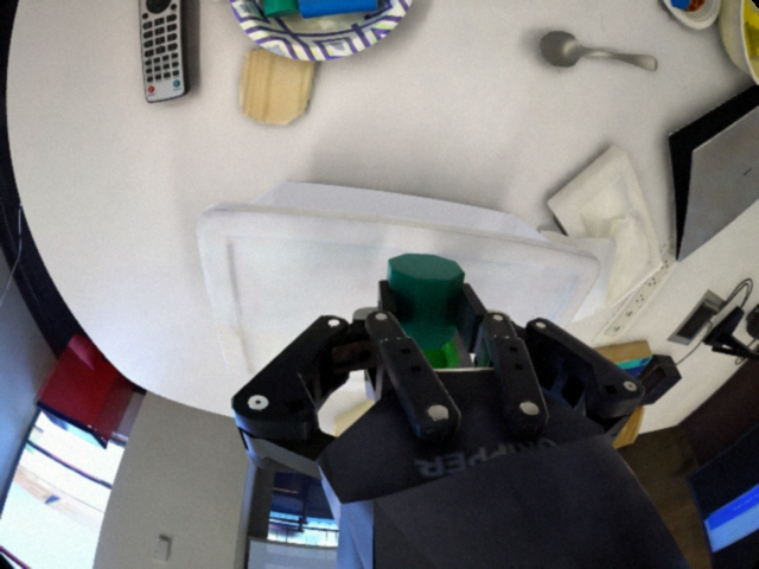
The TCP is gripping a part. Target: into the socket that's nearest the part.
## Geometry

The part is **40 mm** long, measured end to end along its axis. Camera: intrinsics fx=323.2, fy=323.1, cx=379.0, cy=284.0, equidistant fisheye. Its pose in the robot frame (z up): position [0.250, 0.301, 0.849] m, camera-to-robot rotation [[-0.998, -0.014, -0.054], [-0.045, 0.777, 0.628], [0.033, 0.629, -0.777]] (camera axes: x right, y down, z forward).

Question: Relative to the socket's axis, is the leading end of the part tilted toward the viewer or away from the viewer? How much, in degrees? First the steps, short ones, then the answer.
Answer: If it were straight, the part would be seen about 43° from end-on
It's seen about 58° from end-on
Its tail end leans 58 - 43 = 15° away from the viewer, so its leading end points toward the viewer
=> Toward, 15°
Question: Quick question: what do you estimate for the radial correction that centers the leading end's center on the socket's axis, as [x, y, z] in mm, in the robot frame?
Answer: [0.8, 0.1, 4.9]
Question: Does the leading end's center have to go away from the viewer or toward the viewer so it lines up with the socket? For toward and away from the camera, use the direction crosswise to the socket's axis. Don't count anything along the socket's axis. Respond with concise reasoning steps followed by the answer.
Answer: Leading end at (418, 331), socket at (416, 351)
Gap along the axis ≈ 11.8 mm
Pushed straight in, it lands at (417, 344)
Its miss has a component of 6.5 px away from the viewer
Scale that way ≈ 1.31 px/mm
Offset = 6.5 / 1.31 = 5.0 mm
=> Toward
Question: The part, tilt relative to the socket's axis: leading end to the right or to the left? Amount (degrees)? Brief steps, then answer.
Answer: Leading end at (418, 331)
30 mm back along its center line: (424, 282)
If it were straight, that would be at (421, 290)
The difference has a component of 1.9 px to the right
At about 1.95 px/mm, that's 1.9 / 1.95 = 1.0 mm
Its tail end leans asin(1.0 / 30) = 2° that way, so its leading end points to the left
=> Left, 2°
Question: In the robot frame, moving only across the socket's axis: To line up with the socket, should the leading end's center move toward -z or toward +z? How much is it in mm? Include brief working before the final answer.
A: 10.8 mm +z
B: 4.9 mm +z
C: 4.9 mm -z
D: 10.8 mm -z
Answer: Move to the right ≈ 0.1 mm, along [-0.98, -0.07, 0.18]
Move away from the viewer ≈ -5.0 mm, along [-0.18, -0.01, -0.98]
z: 0.1 × 0.18 + -5.0 × -0.98 = 4.9 mm
=> B
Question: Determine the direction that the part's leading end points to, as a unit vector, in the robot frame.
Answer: [0.01, 0.97, 0.25]
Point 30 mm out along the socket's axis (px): (420, 314)
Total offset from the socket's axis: 5.0 mm
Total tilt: 15°
